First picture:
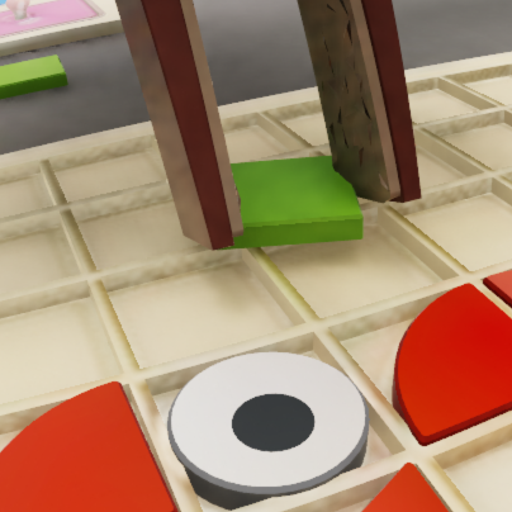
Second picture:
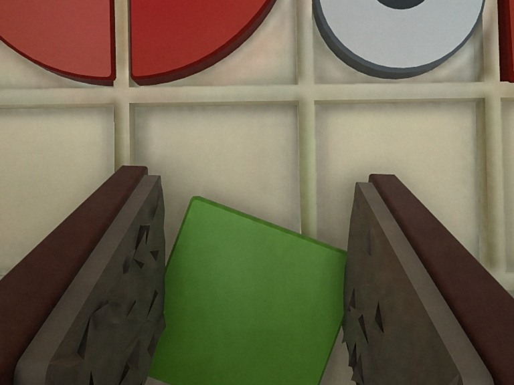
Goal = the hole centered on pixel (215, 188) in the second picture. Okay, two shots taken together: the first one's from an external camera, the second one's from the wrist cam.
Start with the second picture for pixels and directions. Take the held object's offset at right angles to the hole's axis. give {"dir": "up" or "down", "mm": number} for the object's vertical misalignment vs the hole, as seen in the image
{"dir": "down", "mm": 17.8}

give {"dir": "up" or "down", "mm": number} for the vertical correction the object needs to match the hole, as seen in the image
{"dir": "up", "mm": 17.8}

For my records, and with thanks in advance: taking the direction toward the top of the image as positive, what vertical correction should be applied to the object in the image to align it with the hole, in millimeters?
+17.8 mm

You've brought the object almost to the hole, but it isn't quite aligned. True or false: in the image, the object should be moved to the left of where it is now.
True

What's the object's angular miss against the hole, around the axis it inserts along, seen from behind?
21 degrees clockwise

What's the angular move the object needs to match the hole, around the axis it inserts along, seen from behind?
21 degrees counterclockwise

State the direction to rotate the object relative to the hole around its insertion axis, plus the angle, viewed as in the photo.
counterclockwise, 21°

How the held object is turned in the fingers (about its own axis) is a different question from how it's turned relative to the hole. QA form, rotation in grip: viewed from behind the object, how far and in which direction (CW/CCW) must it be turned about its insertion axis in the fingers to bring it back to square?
19° CCW

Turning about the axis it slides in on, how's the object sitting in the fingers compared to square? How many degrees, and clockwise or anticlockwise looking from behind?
19 degrees clockwise
